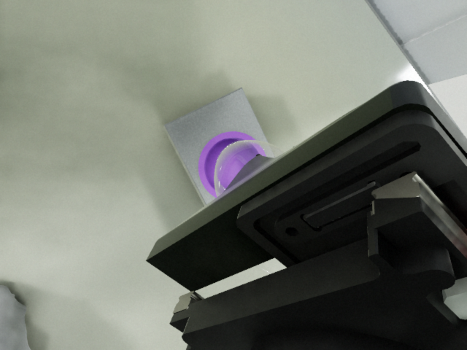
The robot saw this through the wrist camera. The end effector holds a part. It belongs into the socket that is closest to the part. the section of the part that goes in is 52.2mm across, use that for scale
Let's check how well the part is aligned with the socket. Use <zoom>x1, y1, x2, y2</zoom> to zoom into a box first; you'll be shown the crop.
<zoom>160, 120, 290, 250</zoom>
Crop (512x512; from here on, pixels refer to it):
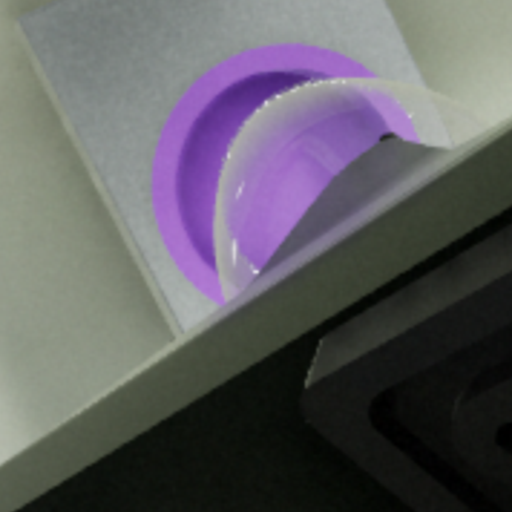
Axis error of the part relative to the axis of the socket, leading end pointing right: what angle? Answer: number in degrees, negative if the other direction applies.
2
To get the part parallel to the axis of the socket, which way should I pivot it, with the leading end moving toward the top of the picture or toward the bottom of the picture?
down
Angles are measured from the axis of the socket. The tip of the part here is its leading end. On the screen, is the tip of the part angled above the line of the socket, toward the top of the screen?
Yes
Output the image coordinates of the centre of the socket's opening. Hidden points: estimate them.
(291, 184)
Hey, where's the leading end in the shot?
(329, 189)
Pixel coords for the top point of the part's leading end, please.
(334, 76)
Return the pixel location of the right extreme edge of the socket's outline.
(403, 183)
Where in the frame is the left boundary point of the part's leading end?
(217, 189)
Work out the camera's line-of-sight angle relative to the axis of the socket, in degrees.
12
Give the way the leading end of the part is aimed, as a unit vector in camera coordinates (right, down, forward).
[-0.18, -0.25, 0.95]
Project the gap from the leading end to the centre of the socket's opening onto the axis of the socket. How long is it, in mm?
Hard to tell from nearly end-on: probably 29 to 61 mm. A look from the side would settle it.
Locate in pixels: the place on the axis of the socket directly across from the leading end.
(329, 189)
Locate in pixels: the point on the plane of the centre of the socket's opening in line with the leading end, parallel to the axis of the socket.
(291, 184)
